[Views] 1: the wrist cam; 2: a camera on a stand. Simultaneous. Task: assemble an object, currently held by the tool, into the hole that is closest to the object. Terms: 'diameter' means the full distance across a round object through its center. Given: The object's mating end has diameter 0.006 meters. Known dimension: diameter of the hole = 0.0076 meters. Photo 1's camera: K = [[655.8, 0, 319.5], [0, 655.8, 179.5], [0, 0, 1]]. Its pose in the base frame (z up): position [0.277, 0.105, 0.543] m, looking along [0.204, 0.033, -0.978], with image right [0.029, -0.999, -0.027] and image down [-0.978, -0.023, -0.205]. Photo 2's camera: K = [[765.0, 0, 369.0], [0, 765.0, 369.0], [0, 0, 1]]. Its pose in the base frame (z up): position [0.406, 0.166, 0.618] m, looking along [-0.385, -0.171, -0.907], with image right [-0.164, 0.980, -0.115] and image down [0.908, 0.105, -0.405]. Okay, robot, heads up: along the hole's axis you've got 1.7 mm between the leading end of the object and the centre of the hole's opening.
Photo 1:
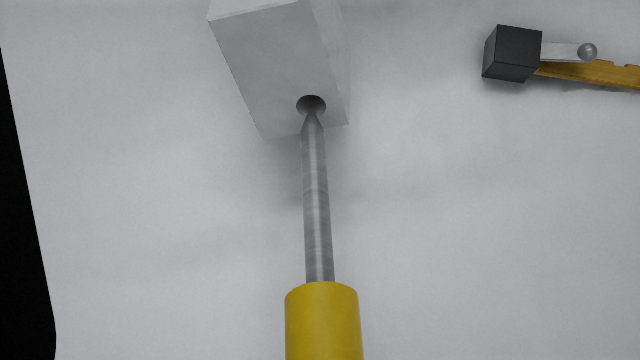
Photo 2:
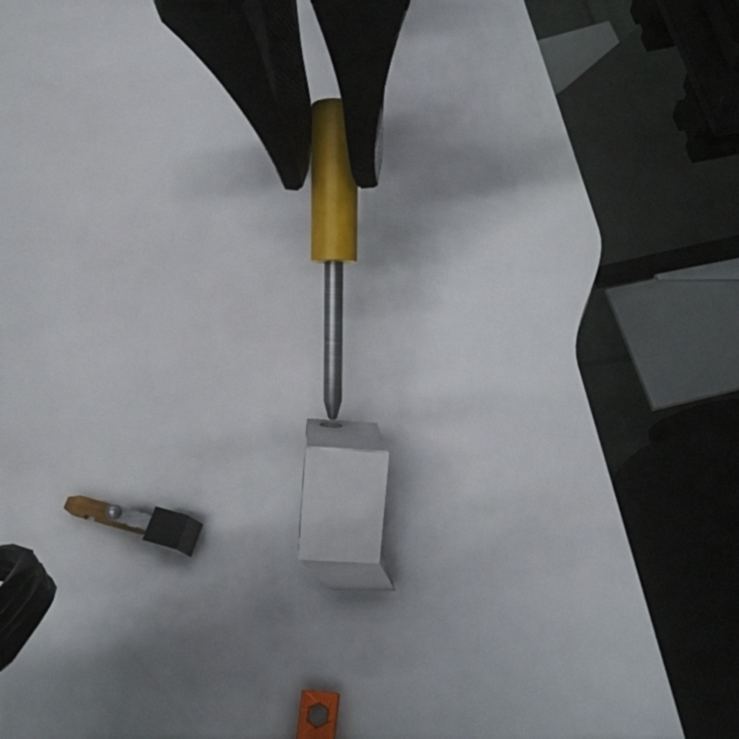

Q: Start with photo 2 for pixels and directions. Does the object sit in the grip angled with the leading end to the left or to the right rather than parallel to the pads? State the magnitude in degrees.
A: right, 1°

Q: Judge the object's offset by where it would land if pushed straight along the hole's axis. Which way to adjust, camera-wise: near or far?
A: Near.

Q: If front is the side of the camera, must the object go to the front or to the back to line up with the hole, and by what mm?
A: To the front, 1.6 mm.

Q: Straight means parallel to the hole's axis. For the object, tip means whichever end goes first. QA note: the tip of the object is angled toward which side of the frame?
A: Right

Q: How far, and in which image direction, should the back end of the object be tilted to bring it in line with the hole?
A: 4° to the right

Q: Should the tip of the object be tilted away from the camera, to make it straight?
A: Yes

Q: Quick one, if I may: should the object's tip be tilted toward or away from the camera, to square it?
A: Away
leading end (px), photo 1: (311, 115)
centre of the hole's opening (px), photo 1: (311, 106)
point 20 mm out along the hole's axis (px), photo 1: (306, 163)
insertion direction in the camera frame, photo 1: [0.04, -0.73, 0.68]
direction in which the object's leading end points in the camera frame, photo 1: [-0.05, -0.78, 0.62]
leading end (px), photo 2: (332, 419)
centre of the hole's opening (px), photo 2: (331, 425)
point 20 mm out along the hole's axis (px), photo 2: (335, 364)
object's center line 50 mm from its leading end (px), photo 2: (333, 265)
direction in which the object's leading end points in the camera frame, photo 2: [-0.01, 1.00, 0.04]
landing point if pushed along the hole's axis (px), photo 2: (332, 424)
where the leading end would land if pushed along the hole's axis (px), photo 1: (311, 111)
